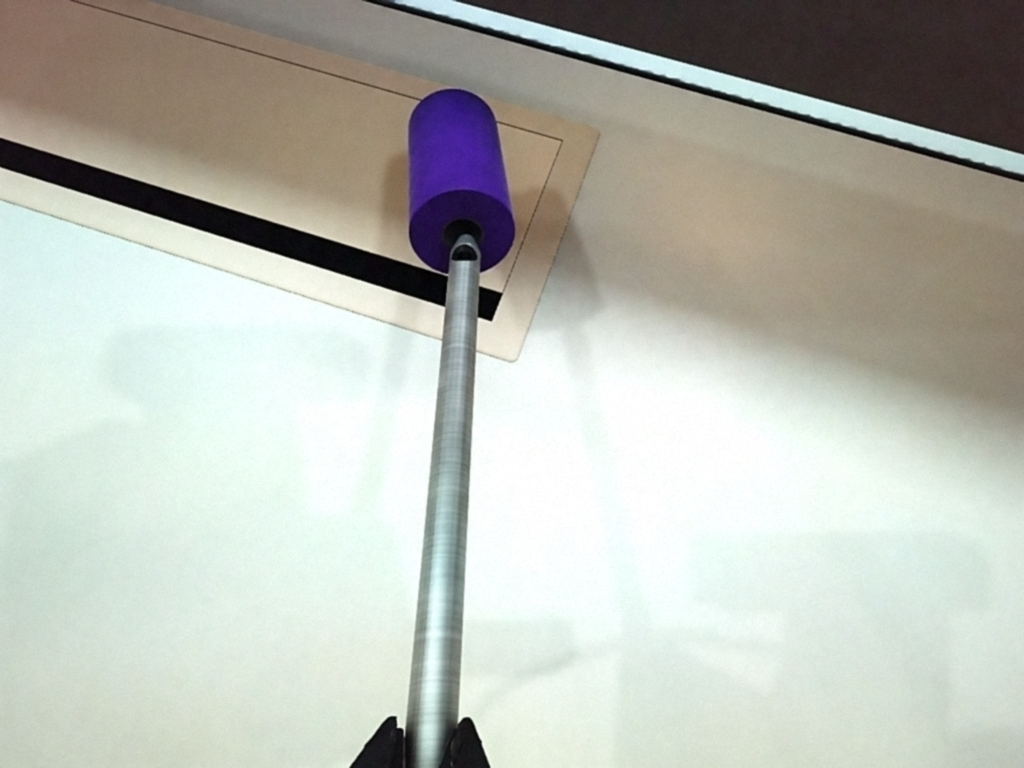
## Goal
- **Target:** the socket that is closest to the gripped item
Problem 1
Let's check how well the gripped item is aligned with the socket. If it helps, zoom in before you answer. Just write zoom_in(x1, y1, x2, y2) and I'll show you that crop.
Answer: zoom_in(390, 160, 530, 300)
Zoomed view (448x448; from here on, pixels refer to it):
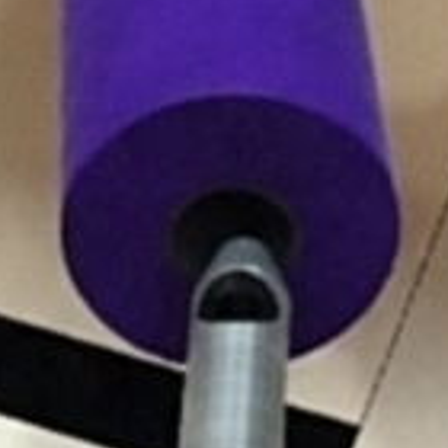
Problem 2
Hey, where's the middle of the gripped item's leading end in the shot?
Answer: (244, 257)
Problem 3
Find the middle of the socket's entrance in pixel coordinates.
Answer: (232, 240)
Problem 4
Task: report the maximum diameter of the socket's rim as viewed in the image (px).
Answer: 123
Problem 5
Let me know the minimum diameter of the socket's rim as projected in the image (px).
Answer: 100
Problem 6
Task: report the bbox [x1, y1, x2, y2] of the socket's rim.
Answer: [171, 189, 293, 289]
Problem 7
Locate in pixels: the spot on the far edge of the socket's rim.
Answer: (237, 289)
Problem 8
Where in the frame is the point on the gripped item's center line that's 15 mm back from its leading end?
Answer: (236, 375)
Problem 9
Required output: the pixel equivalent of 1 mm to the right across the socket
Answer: 11.6
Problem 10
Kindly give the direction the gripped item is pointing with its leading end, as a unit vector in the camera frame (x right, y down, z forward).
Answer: [0.00, -0.76, 0.65]
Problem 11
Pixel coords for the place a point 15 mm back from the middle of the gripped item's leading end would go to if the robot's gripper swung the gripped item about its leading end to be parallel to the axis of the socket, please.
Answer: (256, 374)
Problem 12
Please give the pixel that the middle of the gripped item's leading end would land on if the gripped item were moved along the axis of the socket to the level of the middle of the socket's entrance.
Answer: (240, 218)
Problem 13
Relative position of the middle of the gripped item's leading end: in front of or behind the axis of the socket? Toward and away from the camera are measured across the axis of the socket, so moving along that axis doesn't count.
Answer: In front
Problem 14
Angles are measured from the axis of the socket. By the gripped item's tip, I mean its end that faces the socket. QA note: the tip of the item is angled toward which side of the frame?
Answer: Right
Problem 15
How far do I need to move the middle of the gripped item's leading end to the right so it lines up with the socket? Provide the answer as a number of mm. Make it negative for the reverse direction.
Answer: -0.9
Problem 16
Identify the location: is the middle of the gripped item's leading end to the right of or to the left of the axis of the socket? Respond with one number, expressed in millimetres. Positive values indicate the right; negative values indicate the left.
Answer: 0.9
